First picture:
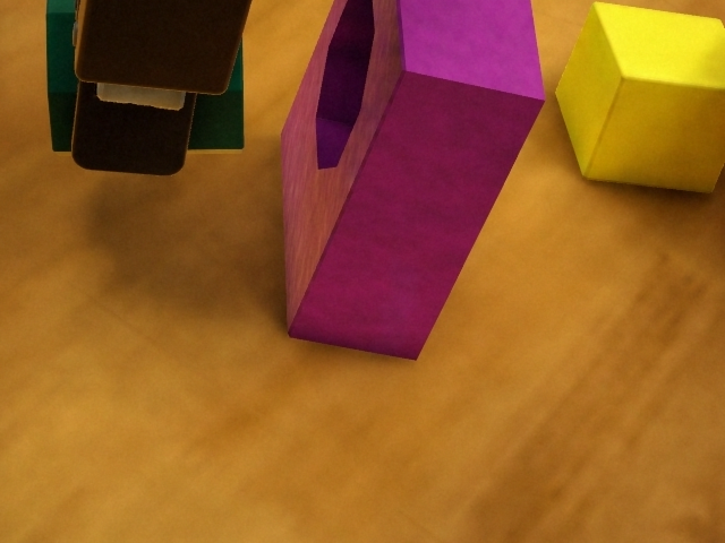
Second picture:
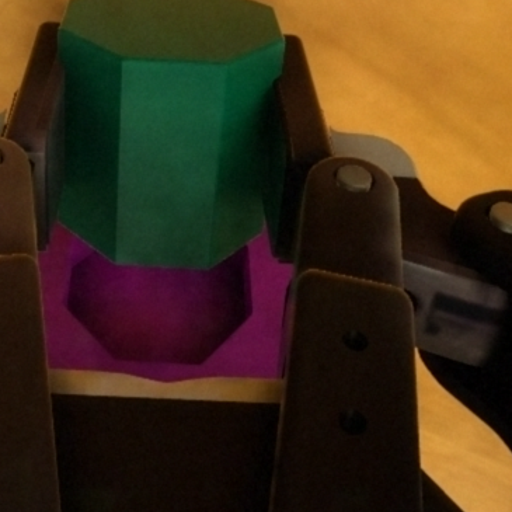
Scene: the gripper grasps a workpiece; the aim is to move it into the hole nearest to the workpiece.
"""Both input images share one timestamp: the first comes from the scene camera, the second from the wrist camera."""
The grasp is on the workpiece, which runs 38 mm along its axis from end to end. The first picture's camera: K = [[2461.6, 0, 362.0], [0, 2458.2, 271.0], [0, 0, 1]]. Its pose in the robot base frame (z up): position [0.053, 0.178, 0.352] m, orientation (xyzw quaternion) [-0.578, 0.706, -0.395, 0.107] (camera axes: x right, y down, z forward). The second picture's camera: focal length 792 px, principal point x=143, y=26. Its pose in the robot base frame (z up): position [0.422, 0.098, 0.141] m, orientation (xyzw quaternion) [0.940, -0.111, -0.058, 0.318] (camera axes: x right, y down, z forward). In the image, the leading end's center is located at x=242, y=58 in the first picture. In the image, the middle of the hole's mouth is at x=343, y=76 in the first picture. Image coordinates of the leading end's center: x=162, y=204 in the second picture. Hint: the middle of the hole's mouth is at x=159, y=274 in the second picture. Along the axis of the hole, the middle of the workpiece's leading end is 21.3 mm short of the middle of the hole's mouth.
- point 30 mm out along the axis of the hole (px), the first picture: x=201, y=46
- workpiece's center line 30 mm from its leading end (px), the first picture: x=92, y=60
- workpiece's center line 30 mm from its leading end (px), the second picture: x=170, y=59
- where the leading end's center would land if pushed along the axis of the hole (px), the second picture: x=157, y=272
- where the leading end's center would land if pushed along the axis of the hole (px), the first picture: x=343, y=79
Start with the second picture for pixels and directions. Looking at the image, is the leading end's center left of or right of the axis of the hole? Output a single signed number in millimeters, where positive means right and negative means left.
-0.5
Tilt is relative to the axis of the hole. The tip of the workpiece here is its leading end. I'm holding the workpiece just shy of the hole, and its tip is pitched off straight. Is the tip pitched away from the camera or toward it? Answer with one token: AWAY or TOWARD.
TOWARD
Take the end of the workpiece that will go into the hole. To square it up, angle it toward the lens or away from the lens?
Away from the lens
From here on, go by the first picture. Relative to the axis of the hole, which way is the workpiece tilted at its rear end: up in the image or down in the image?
down
